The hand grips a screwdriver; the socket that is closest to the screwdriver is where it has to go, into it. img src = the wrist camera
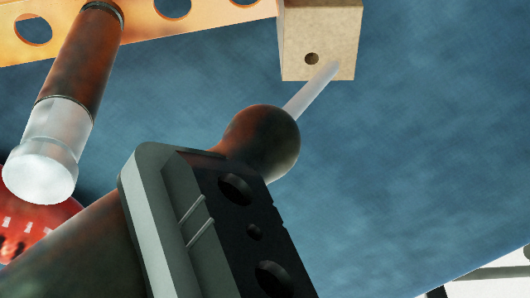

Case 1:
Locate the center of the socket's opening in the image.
[311, 58]
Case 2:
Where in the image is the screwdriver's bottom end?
[335, 63]
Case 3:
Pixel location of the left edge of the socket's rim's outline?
[304, 60]
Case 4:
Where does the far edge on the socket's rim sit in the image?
[313, 64]
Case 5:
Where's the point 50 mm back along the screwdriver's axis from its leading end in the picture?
[301, 101]
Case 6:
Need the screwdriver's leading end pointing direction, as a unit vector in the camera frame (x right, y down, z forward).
[0.34, -0.38, 0.86]
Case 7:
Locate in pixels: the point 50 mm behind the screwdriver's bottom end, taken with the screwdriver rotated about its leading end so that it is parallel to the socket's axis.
[354, 142]
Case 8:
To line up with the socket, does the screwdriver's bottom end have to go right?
no
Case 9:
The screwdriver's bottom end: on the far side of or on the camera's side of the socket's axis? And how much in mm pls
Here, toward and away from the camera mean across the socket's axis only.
camera's side, 3.6 mm
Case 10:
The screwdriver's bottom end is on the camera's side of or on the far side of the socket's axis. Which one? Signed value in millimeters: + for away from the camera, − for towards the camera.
-3.6
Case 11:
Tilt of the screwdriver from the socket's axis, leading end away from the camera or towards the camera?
away
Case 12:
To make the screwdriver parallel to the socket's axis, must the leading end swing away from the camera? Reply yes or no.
no
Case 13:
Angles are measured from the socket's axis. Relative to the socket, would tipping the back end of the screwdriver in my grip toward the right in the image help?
Yes
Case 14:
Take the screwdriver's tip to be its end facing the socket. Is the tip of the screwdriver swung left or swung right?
It's swung right.
